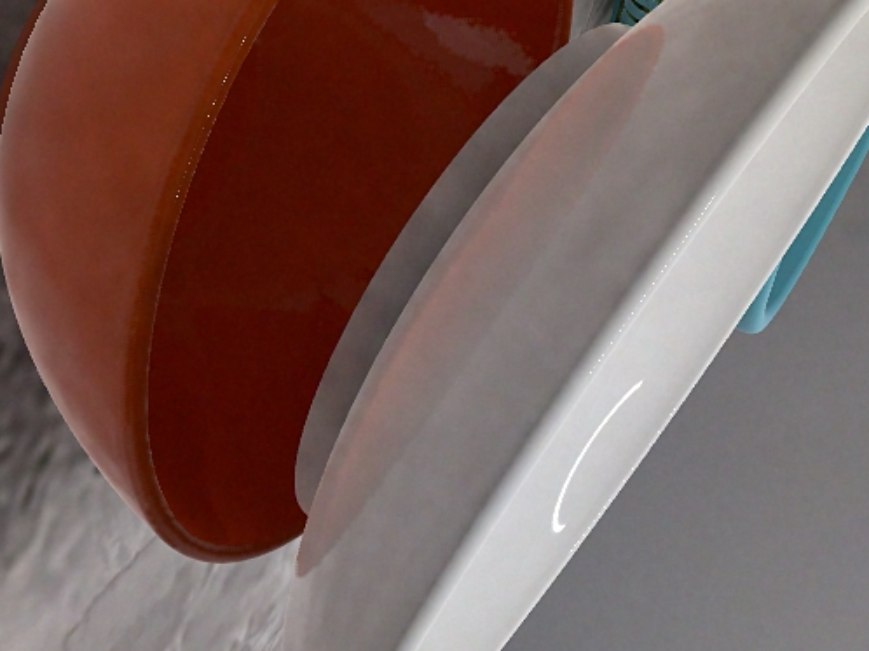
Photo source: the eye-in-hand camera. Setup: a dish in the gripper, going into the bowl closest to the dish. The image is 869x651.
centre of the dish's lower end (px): (479, 289)
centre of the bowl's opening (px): (397, 230)
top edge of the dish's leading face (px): (641, 39)
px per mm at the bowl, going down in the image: 6.7
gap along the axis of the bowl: 13.3 mm
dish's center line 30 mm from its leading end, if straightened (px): (655, 372)
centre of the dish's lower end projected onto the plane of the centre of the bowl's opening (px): (406, 256)
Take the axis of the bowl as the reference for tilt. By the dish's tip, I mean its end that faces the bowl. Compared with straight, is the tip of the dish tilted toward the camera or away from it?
The tip is tilted 2° toward the camera.
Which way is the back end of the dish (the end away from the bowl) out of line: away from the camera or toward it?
Away from the camera
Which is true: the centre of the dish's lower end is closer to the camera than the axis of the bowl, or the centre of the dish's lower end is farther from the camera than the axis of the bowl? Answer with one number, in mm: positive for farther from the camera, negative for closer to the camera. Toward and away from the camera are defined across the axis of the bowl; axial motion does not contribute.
7.8
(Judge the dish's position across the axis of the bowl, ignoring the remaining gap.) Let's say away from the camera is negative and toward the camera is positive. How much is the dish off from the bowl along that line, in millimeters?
-7.8 mm
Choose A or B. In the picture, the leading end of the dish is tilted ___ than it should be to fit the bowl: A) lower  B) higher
B
